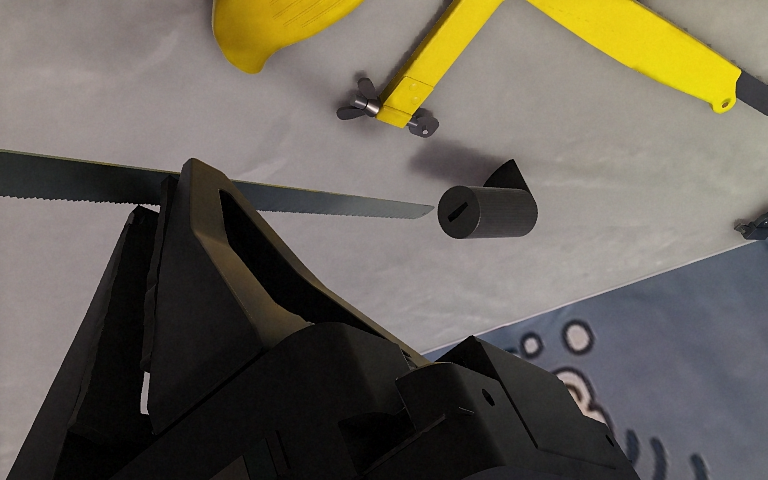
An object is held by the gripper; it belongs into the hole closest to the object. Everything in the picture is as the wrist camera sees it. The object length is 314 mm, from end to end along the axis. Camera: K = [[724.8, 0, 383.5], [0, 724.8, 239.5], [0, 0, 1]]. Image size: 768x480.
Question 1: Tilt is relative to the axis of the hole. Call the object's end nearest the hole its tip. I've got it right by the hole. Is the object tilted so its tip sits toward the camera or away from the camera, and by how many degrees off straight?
Tip away from the camera, 22°
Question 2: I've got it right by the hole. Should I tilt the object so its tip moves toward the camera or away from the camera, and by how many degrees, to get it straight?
Tip toward the camera, 22°
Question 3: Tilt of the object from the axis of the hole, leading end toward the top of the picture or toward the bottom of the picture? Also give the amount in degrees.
1° down
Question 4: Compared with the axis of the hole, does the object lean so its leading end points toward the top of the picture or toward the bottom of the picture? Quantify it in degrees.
1° down
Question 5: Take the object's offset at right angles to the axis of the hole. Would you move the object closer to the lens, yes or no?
No
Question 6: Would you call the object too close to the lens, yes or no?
Yes
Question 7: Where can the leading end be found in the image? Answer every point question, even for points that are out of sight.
(427, 213)
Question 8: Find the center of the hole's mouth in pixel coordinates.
(458, 212)
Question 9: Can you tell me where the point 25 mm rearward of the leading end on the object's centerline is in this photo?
(411, 211)
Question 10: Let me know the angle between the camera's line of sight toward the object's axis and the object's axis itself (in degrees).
17
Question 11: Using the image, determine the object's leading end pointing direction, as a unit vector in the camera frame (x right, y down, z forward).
[0.35, -0.01, 0.94]
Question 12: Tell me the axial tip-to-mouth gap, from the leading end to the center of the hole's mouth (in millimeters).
29
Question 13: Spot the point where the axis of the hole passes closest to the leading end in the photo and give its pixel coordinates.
(423, 211)
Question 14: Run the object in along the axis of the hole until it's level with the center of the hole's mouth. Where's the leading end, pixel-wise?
(462, 213)
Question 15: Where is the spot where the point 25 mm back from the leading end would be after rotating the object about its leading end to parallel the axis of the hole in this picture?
(393, 212)
